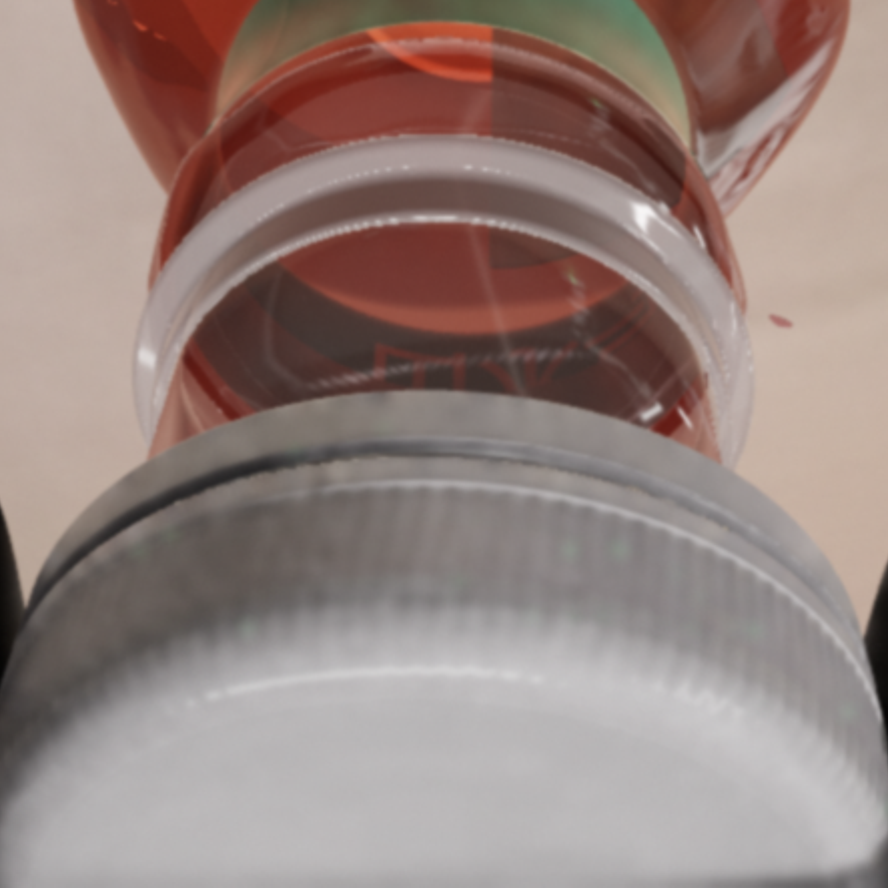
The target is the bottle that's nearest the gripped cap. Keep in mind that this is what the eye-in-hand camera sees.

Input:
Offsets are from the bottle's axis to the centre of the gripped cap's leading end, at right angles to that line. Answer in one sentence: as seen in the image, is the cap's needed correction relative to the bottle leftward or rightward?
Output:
Its needed correction is leftward.
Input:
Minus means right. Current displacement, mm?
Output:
-0.7 mm
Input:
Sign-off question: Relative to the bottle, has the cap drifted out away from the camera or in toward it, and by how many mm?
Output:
In toward the camera, 5.2 mm
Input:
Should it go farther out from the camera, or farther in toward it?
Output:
Farther out from the camera, 5.2 mm.
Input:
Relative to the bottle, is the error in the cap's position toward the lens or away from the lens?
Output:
Toward the lens
